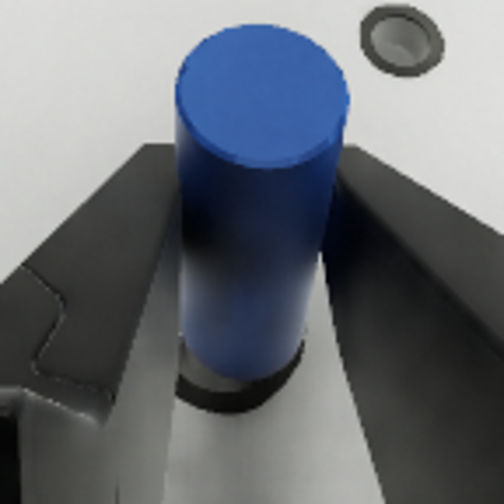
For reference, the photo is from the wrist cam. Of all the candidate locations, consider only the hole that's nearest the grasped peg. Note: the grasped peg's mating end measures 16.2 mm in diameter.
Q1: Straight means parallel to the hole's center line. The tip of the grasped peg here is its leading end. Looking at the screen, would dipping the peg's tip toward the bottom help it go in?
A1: No

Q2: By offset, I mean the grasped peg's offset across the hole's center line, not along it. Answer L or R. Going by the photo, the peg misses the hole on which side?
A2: R

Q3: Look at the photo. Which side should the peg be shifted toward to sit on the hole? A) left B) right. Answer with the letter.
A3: A
